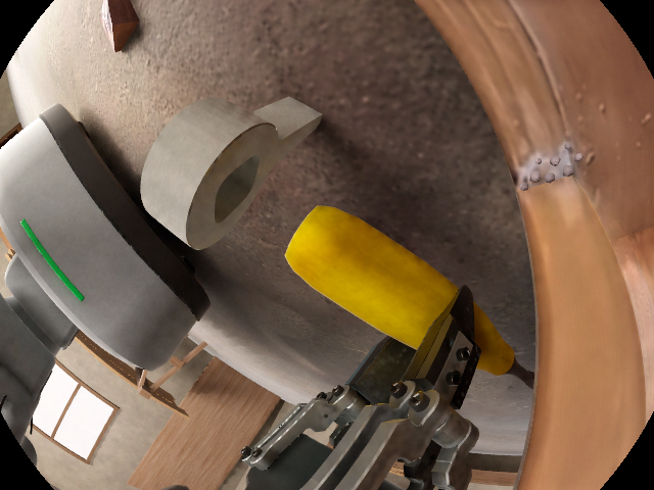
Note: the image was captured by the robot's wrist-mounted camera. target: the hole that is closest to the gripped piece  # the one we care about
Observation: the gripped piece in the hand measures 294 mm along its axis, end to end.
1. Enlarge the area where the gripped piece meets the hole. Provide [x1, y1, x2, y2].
[130, 40, 450, 360]
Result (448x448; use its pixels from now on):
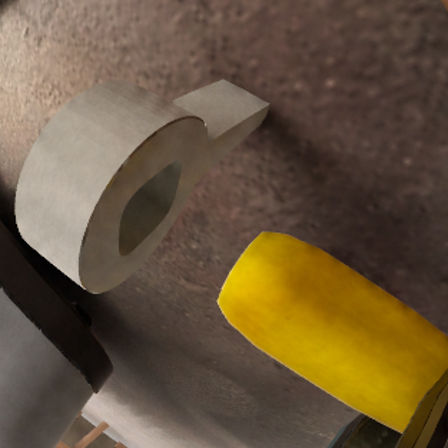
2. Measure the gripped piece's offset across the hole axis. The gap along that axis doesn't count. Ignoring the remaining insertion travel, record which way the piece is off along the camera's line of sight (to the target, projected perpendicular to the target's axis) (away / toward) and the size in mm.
Toward, 4.7 mm
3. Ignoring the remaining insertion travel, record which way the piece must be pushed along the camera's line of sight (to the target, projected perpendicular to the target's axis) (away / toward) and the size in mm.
Away, 4.7 mm
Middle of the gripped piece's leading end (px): [236, 265]
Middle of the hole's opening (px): [150, 208]
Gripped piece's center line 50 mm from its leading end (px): [368, 350]
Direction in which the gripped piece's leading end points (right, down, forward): [-0.84, -0.54, -0.06]
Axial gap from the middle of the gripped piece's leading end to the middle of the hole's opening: 34.9 mm
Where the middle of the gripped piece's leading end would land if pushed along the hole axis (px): [146, 206]
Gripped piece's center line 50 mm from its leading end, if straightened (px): [368, 350]
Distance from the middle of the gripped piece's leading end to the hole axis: 4.7 mm
